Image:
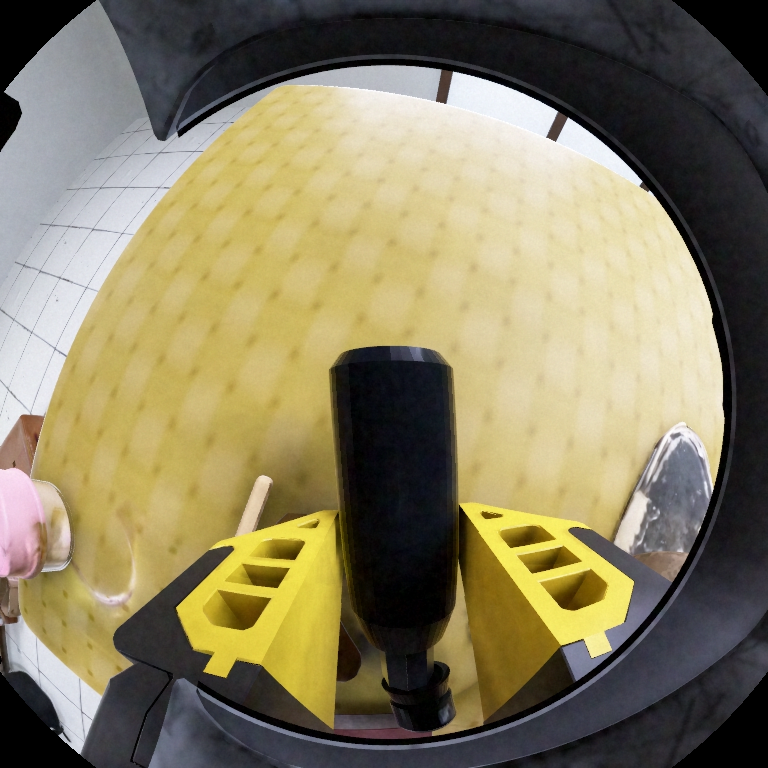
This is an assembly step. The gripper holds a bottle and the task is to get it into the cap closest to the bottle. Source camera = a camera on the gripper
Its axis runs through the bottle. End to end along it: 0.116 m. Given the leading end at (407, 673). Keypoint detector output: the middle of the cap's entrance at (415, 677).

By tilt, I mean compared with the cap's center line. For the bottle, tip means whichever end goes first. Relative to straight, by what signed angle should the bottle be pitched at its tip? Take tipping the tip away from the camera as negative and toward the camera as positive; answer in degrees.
+14°

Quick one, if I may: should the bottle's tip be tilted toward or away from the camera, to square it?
Toward

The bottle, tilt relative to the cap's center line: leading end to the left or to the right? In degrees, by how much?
Left, 7°

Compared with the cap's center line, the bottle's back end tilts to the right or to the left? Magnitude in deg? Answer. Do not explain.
Right, 7°

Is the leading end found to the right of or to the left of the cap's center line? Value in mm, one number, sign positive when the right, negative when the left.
-2.5

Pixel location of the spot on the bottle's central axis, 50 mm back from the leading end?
(403, 569)

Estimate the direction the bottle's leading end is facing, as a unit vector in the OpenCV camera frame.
[0.06, 1.00, -0.03]

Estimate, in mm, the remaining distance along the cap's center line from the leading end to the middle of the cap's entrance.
3.8 mm

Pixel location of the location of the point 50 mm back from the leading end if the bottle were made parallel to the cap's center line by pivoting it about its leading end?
(379, 558)

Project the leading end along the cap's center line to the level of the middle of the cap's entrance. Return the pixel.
(409, 680)
